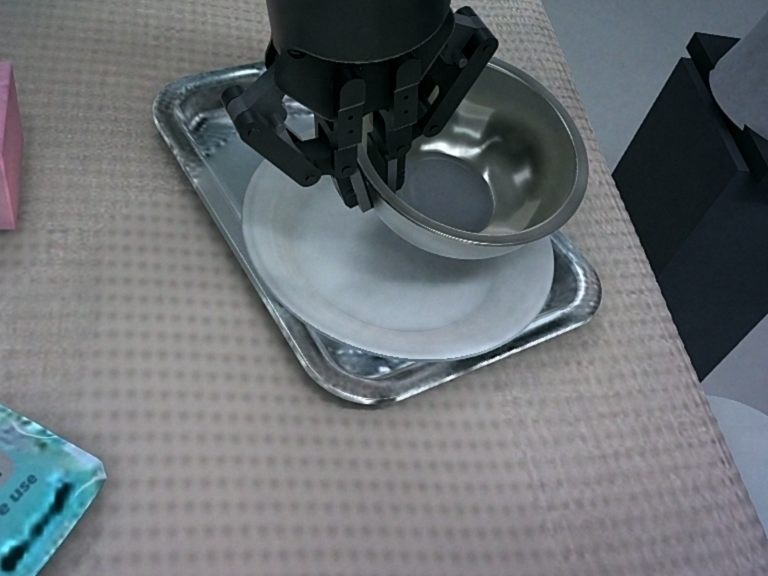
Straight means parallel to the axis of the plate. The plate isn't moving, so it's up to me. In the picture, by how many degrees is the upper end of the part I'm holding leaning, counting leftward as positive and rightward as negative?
-3°
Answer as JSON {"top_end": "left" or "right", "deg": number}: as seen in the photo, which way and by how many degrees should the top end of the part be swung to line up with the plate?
{"top_end": "left", "deg": 3}
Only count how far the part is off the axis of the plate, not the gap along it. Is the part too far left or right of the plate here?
right
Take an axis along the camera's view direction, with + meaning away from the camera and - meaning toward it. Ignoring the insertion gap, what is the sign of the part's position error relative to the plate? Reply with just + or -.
+
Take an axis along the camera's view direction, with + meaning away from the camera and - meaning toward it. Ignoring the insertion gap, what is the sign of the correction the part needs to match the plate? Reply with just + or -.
-
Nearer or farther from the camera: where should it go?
nearer
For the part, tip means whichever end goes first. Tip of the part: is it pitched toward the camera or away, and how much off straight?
Away, 8°
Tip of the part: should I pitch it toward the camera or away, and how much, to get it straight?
Toward, 8°
